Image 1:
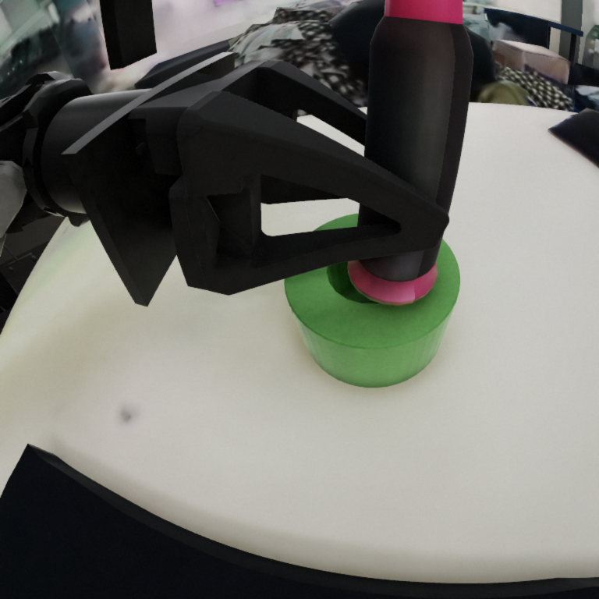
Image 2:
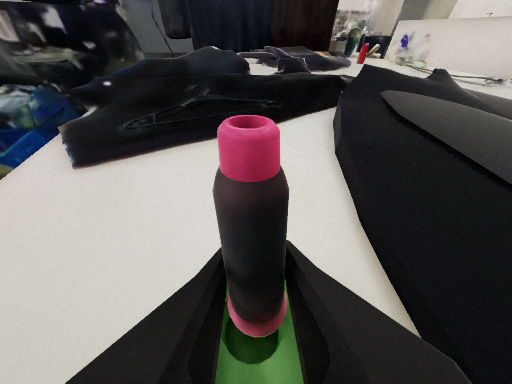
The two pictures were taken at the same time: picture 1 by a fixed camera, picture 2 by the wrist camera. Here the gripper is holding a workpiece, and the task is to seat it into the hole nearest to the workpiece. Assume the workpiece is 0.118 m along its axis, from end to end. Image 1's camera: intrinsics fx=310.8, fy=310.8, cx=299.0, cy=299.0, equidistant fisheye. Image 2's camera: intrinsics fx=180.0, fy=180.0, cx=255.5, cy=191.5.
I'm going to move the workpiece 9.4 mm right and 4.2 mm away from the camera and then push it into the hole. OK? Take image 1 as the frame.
No. That move goes the wrong way. Swing the workpiece's top 5° left, pivoting on its lower end. Shift the workpiece 9.4 mm left and 4.2 mm away from the camera. Then slide it straight in.
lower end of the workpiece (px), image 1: (391, 270)
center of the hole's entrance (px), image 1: (371, 267)
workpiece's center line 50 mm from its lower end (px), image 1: (404, 174)
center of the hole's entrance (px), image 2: (251, 319)
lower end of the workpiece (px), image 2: (257, 301)
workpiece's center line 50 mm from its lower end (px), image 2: (256, 259)
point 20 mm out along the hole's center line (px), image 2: (251, 309)
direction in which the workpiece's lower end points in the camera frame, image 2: [0.01, 0.80, 0.61]
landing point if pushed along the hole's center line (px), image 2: (257, 302)
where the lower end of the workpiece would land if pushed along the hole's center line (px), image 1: (391, 274)
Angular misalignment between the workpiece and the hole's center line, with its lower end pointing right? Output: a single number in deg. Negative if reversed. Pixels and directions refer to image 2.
+2
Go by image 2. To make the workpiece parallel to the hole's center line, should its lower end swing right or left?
left
